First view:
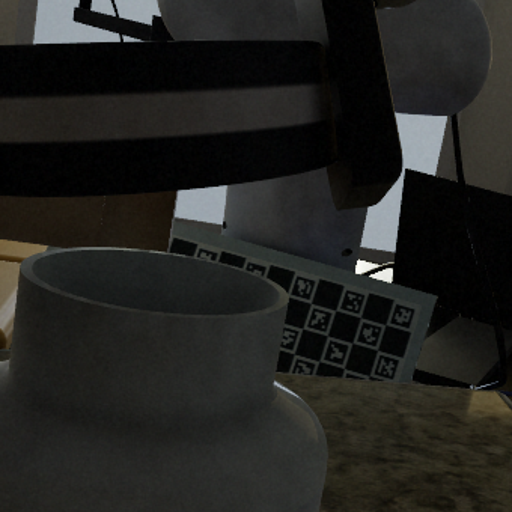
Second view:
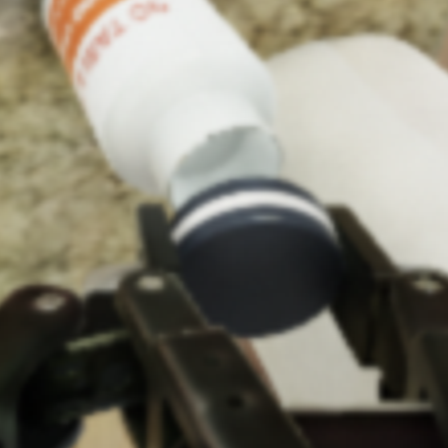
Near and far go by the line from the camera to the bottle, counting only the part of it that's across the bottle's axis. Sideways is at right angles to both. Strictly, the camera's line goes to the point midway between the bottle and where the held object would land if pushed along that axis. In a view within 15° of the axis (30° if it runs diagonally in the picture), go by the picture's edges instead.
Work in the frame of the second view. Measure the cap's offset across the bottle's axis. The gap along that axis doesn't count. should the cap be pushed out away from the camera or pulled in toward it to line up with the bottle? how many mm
pulled in toward the camera, 5.2 mm
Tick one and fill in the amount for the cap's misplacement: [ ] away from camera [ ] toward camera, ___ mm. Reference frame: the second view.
Away from camera, 5.2 mm
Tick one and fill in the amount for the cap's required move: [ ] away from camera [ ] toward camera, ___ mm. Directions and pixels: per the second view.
Toward camera, 5.2 mm
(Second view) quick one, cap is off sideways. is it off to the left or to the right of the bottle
to the left
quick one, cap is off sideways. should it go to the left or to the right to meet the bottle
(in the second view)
to the right
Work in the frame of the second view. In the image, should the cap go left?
No
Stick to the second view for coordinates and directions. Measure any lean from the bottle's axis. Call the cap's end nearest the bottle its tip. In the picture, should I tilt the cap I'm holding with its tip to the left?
Yes
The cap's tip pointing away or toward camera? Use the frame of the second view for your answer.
away
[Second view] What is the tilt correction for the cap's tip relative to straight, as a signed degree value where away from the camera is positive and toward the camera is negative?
-10°
